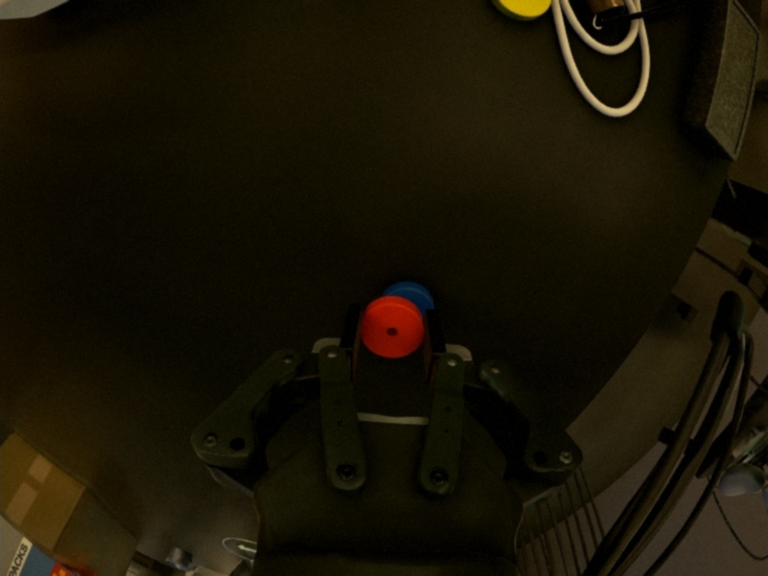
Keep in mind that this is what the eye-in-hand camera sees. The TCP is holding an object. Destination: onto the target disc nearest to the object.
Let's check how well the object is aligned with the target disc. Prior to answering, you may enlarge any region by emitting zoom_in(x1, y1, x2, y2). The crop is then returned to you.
zoom_in(330, 230, 460, 360)
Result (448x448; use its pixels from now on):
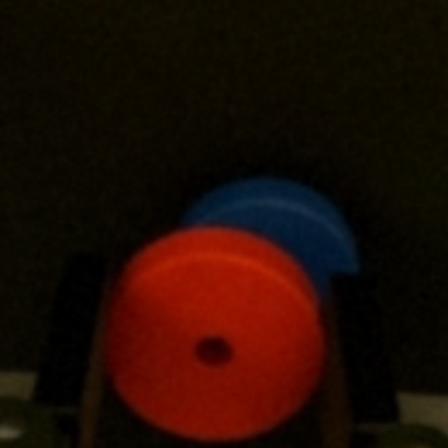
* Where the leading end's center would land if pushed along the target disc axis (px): (215, 247)
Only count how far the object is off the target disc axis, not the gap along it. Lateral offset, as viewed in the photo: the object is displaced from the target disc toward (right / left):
Left
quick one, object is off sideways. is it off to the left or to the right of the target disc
to the left
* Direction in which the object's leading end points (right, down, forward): [0.03, -0.44, 0.90]
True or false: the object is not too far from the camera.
True
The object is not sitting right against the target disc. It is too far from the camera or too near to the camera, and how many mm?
Too near to the camera, by 8 mm.
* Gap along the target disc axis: 24 mm
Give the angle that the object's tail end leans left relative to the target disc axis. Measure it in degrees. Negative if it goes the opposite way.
0
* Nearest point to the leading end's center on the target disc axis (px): (267, 359)
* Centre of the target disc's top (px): (263, 283)
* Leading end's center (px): (214, 320)
